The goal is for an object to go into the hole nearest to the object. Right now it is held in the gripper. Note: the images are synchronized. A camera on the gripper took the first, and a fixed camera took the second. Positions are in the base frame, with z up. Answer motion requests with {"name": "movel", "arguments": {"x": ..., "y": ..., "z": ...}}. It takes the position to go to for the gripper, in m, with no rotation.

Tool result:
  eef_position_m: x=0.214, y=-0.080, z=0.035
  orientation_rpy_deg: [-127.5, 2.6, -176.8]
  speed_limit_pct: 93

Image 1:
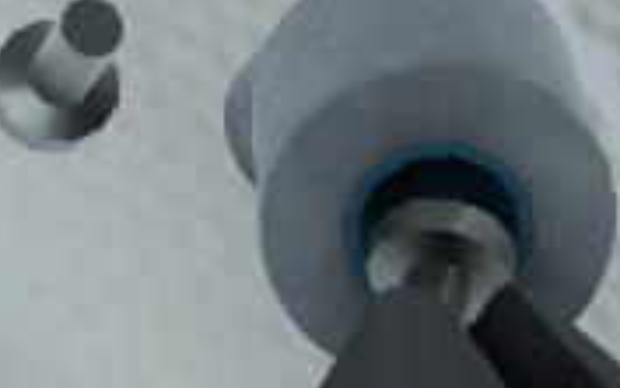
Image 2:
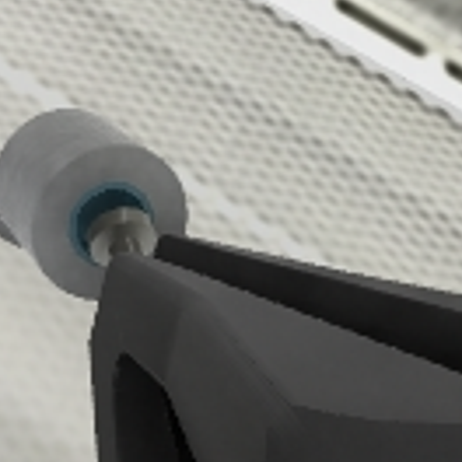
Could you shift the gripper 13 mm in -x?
{"name": "movel", "arguments": {"x": 0.201, "y": -0.080, "z": 0.035}}
